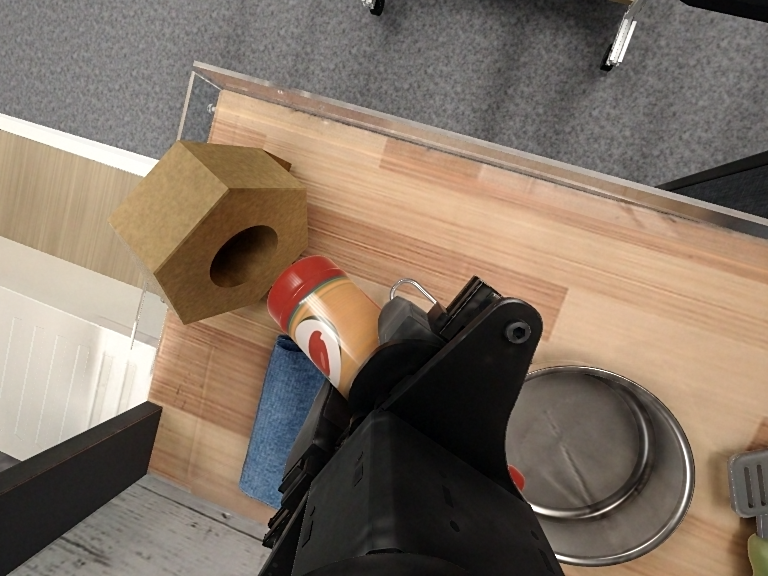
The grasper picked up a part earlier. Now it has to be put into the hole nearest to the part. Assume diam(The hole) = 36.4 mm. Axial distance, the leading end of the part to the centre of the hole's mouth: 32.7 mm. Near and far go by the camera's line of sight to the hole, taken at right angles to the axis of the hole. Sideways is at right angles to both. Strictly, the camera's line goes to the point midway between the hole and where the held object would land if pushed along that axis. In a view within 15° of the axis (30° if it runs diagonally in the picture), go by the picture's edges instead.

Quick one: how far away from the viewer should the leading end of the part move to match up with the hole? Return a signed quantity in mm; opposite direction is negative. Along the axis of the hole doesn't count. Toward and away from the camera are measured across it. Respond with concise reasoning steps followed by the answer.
Leading end at (298, 283), hole at (245, 257)
Gap along the axis ≈ 32.7 mm
Pushed straight in, it lands at (250, 236)
Its miss has a component of 12.2 px toward the viewer
Scale that way ≈ 1.29 px/mm
Offset = 12.2 / 1.29 = 9.5 mm
=> 9.5

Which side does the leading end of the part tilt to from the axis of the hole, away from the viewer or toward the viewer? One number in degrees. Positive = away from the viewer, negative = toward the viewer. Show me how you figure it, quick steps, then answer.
Leading end at (298, 283)
30 mm back along its center line: (344, 331)
If it were straight, that would be at (346, 331)
The difference has a component of 2.0 px toward the viewer
At about 0.73 px/mm, that's 2.0 / 0.73 = 2.7 mm
Its rear end leans asin(2.7 / 30) = 5° that way, so its leading end points away from the viewer
=> 5

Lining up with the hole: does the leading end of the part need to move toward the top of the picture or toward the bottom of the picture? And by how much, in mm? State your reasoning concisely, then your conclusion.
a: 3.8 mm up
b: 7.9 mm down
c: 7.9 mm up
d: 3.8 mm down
Leading end at (298, 283), hole at (245, 257)
Gap along the axis ≈ 32.7 mm
Pushed straight in, it lands at (250, 236)
Its miss has a component of 17.6 px toward the top of the picture
Scale that way ≈ 2.24 px/mm
Offset = 17.6 / 2.24 = 7.9 mm
=> b

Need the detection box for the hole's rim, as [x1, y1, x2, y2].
[209, 225, 277, 287]

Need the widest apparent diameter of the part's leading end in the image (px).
76

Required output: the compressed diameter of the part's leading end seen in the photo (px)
40

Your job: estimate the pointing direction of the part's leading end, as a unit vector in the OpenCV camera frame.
[-0.69, -0.62, 0.38]
